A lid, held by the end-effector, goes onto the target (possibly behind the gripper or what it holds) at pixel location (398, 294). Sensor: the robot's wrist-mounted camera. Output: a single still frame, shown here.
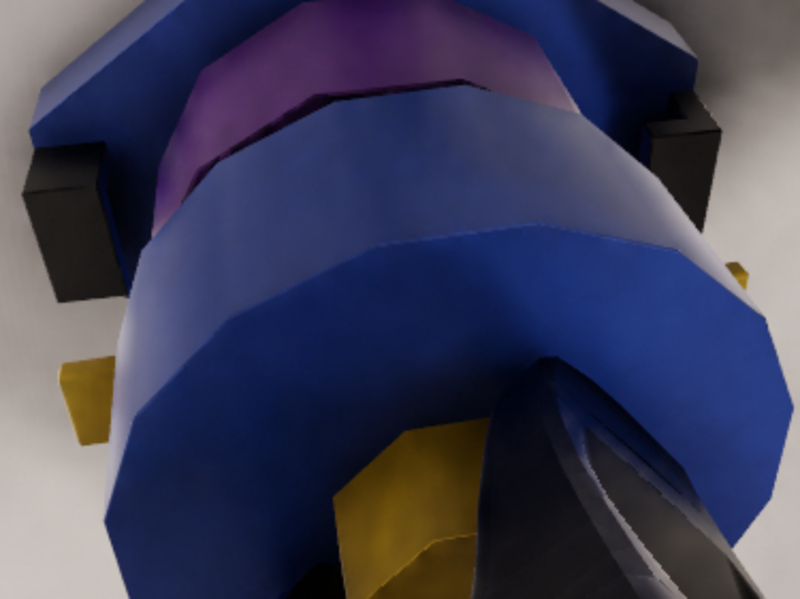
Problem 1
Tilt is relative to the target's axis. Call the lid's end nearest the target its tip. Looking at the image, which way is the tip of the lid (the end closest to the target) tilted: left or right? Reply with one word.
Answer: left

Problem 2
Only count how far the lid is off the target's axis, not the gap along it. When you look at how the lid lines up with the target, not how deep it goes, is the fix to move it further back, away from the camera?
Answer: No

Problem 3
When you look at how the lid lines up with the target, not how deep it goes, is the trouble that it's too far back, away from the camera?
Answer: Yes

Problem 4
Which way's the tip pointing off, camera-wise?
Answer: Away from the camera.
